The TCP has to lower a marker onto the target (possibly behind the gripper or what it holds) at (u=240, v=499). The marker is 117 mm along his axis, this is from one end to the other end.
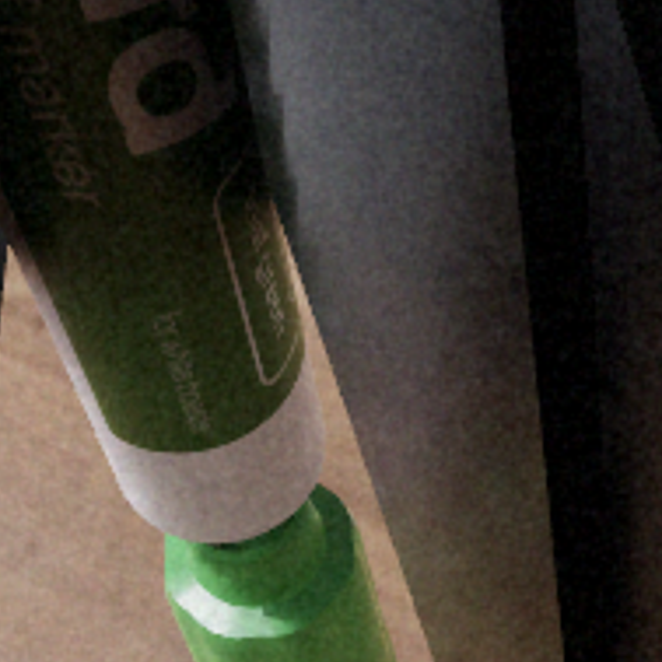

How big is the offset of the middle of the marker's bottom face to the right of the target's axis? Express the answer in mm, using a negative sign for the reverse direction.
-0.1
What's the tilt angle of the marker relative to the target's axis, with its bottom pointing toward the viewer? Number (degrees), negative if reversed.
-8
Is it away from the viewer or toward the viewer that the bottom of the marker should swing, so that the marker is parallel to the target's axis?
toward
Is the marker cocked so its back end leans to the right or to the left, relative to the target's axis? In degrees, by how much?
right, 1°
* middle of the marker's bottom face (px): [219, 444]
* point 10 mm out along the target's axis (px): [212, 421]
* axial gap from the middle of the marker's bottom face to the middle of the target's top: 4.6 mm
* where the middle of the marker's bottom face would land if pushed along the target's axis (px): [231, 479]
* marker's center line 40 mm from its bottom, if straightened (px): [79, 55]
